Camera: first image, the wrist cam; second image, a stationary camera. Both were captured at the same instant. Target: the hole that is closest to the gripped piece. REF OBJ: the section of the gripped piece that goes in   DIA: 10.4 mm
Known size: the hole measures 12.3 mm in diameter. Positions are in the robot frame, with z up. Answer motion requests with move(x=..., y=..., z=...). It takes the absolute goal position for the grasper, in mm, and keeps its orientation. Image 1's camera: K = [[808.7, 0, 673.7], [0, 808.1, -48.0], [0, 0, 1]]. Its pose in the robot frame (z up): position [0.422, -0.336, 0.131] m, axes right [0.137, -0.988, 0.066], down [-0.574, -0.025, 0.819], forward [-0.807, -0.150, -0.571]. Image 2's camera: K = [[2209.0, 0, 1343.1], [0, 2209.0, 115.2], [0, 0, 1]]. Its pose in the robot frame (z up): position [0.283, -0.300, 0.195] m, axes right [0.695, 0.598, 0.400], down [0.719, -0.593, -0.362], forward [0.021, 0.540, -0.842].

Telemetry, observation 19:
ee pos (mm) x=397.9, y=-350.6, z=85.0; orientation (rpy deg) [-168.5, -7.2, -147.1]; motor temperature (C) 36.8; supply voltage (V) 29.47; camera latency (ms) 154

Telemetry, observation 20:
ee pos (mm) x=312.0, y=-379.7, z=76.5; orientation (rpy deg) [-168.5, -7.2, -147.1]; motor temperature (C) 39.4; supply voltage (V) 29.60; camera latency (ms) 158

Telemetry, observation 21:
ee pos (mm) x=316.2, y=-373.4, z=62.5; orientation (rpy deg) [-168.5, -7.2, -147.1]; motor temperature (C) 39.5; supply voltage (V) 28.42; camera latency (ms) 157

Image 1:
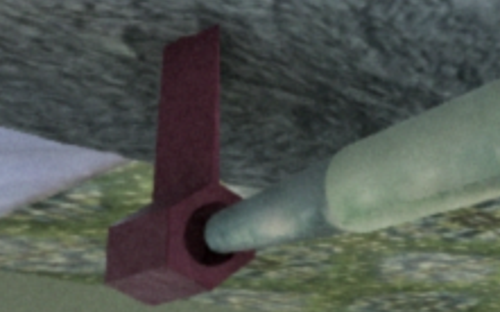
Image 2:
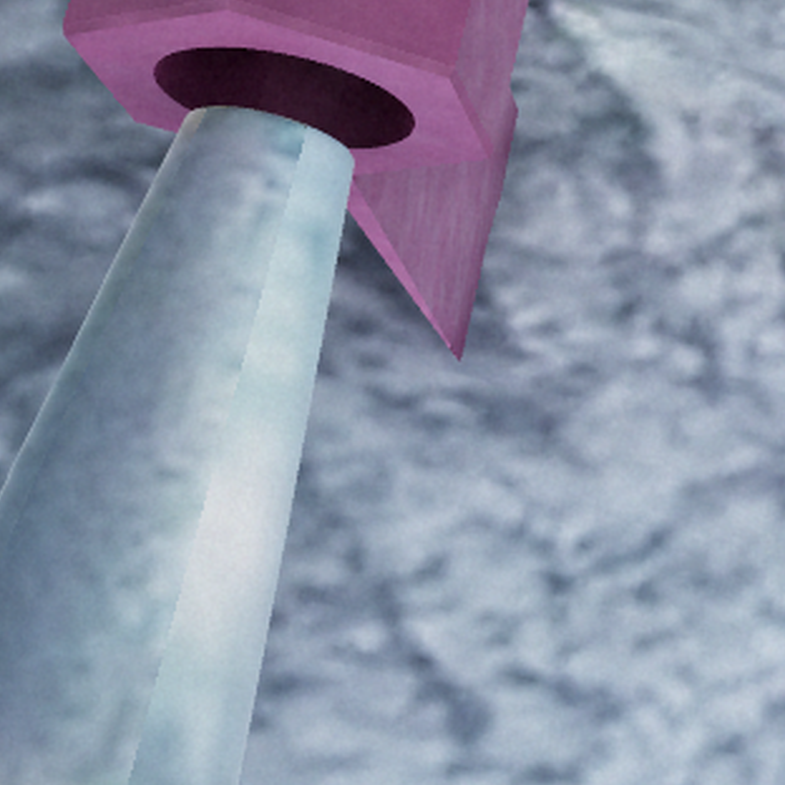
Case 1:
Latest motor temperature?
39.5 C
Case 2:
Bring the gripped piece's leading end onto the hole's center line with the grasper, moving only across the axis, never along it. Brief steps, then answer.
Now at x=316.2, y=-373.4, z=62.5
Move by x=0.1, y=0.1, z=-0.1
x: 316.2 + 0.1 = 316.3
y: -373.4 + 0.1 = -373.3
z: 62.5 - 0.1 = 62.4
=> move(x=316.3, y=-373.3, z=62.4)
